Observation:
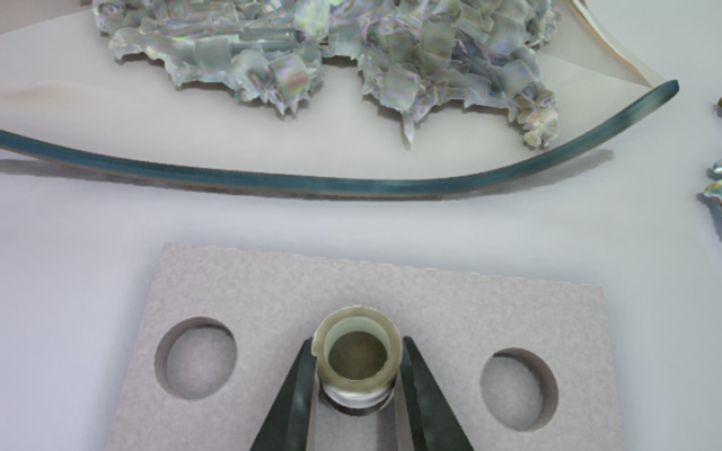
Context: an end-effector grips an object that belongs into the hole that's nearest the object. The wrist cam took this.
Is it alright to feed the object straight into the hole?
Not yet. Swing the object's top 5 deg right and 11 deg down in the image, pivoting on its bottom. Then guide it straight in.
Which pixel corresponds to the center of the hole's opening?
(358, 372)
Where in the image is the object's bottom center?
(358, 369)
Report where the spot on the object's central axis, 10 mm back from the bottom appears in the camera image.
(357, 350)
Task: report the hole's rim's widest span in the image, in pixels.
85 px
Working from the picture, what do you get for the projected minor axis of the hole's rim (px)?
80 px
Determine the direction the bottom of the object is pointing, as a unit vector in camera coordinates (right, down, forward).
[0.02, 0.57, 0.82]
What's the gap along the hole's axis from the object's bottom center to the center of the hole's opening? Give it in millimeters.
Hard to tell from nearly end-on: roughly 3 to 14 mm. A look from the side would help.
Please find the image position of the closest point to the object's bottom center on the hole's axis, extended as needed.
(360, 370)
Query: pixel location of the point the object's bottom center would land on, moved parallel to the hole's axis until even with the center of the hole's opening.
(357, 371)
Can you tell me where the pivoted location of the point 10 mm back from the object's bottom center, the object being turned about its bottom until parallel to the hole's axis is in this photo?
(362, 362)
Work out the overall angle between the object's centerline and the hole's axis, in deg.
12 deg
